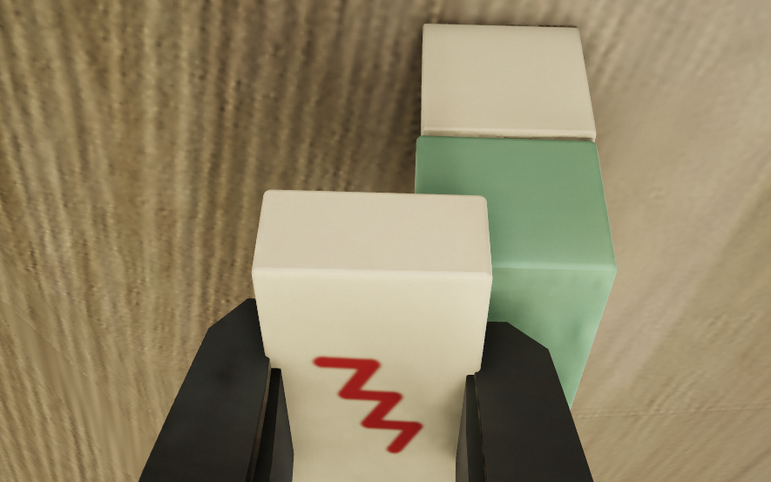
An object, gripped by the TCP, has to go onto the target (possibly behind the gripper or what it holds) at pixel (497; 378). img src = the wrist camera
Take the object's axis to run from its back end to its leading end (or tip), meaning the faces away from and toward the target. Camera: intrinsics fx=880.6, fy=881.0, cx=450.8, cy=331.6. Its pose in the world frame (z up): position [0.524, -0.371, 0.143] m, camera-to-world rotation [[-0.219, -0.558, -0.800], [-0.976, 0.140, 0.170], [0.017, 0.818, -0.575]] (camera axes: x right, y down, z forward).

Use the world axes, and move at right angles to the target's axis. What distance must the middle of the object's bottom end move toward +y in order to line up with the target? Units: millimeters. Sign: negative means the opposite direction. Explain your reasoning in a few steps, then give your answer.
Move to the right ≈ 19.6 mm, along [-0.22, -0.98, 0.00]
Move away from the viewer ≈ 18.6 mm, along [-0.98, 0.22, 0.00]
y: 19.6 × -0.98 + 18.6 × 0.22 = -15.1 mm
Answer: -15.1
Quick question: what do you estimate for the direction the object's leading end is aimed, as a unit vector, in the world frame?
[-0.06, 0.02, -1.00]
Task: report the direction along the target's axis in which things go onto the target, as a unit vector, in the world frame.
[0.00, 0.00, -1.00]
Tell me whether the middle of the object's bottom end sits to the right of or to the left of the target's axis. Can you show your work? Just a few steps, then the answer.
Leading end at [378, 335], target at [497, 378]
Gap along the axis ≈ 3.4 mm
Pushed straight on, it lands at [378, 317]
Its miss has a component of 117.1 px to the left
Scale that way ≈ 5.97 px/mm
Offset = 117.1 / 5.97 = 19.6 mm
Answer: Left
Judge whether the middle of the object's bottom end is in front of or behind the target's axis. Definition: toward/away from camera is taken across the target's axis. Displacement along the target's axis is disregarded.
In front
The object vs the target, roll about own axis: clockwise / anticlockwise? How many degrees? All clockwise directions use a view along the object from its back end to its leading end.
0 degrees
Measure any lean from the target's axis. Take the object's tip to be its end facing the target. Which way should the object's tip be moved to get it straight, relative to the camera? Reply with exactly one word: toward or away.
toward
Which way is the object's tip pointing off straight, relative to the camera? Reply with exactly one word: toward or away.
away
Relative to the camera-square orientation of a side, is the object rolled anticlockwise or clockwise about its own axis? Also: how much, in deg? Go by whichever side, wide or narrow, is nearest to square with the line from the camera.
1 degree anticlockwise
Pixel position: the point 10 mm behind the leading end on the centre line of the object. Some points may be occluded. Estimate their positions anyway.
[376, 387]
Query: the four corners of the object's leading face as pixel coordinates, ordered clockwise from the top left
[263, 186], [490, 193], [458, 438], [297, 437]
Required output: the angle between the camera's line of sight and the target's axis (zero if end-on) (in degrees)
58
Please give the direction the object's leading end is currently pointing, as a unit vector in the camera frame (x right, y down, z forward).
[-0.03, -0.78, 0.63]
